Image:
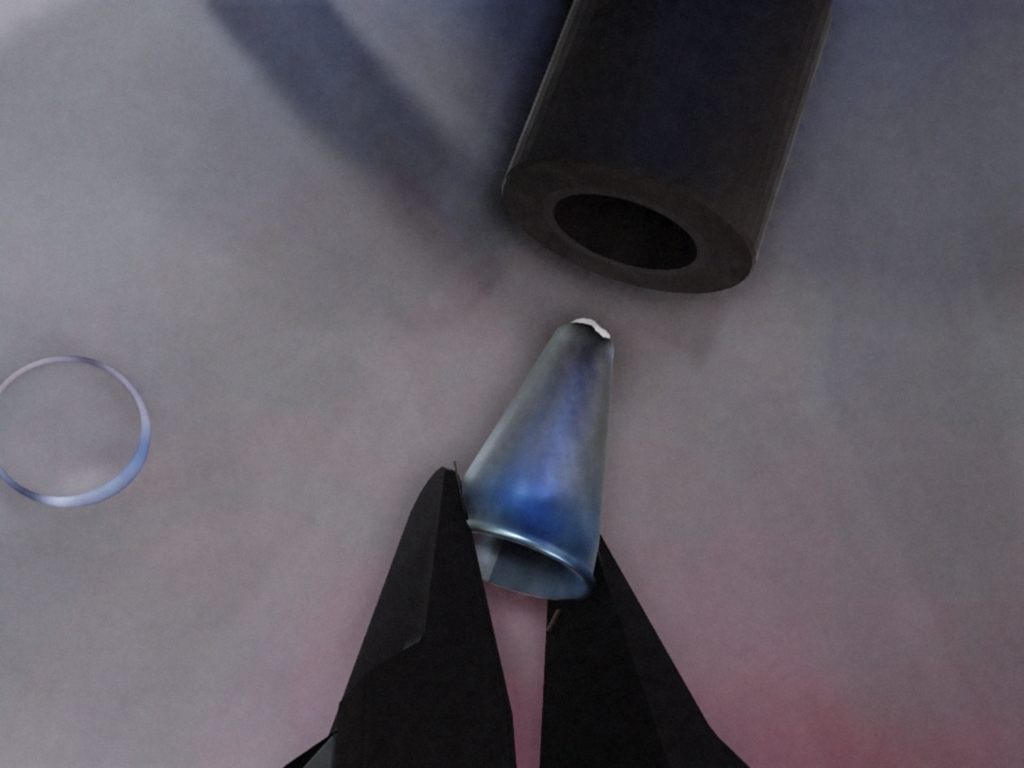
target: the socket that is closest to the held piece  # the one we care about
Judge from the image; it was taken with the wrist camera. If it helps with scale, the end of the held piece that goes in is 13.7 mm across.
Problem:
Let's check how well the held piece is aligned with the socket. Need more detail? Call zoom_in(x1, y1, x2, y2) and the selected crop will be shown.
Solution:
zoom_in(190, 50, 810, 670)
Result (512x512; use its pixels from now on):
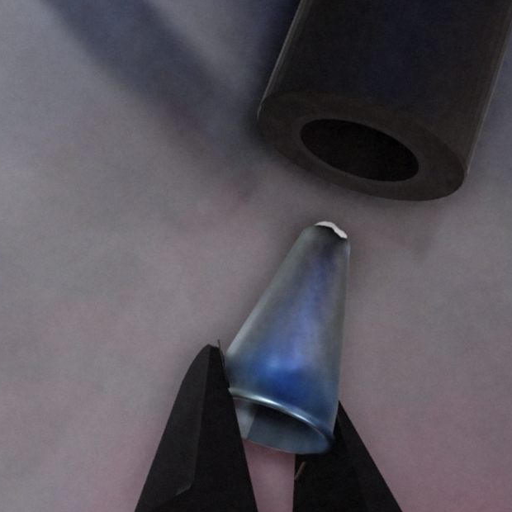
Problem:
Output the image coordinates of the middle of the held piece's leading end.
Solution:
(330, 228)
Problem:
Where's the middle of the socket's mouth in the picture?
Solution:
(358, 151)
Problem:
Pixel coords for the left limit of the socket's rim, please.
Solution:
(300, 131)
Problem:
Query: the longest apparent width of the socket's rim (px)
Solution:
124 px
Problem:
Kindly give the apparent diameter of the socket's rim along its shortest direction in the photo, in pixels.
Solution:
51 px
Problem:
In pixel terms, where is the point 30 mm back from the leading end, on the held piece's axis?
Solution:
(265, 421)
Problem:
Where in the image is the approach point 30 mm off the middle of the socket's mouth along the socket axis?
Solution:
(287, 353)
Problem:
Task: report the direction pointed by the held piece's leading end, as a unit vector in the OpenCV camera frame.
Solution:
[0.31, -0.84, 0.44]
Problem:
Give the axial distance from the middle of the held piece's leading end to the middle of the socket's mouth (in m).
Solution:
0.0100 m
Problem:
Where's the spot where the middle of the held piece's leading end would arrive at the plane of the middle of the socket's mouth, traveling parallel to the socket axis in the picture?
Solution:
(352, 166)
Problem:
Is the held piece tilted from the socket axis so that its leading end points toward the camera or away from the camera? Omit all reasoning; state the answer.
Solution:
away
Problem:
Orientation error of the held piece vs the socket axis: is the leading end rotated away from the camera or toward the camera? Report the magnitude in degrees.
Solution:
away, 13 deg
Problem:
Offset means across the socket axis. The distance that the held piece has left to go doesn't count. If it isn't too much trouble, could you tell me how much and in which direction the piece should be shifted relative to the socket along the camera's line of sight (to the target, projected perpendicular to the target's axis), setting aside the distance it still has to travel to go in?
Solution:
5.8 mm toward the camera
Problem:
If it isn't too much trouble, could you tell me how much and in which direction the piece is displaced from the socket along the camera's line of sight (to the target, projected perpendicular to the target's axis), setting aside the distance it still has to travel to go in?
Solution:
5.8 mm away from the camera
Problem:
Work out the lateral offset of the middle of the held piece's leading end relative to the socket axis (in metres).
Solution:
0.0058 m
